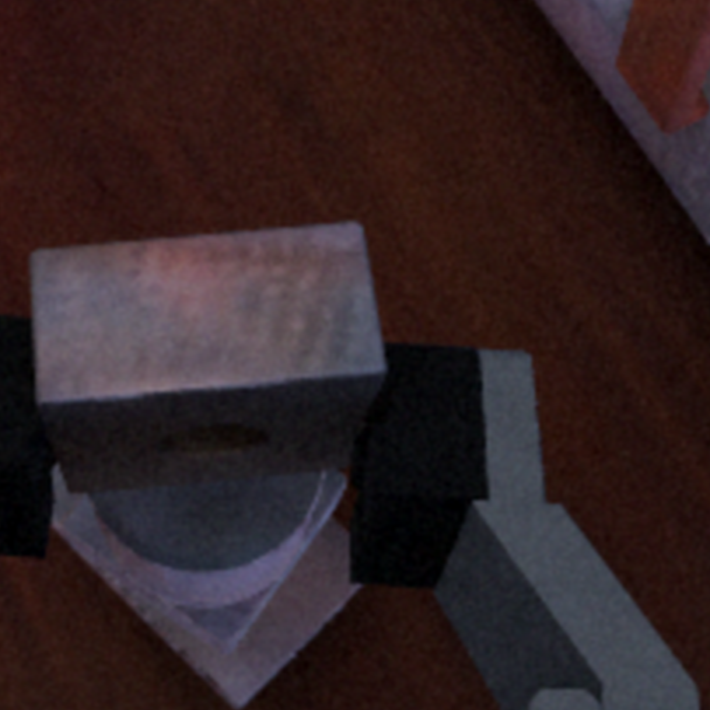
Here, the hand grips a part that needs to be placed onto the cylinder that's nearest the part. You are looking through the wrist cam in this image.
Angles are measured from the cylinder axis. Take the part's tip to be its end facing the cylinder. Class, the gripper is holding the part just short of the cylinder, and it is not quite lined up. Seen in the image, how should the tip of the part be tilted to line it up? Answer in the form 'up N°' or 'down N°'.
up 2.4°
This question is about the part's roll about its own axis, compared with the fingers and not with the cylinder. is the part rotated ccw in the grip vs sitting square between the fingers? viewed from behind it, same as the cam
yes
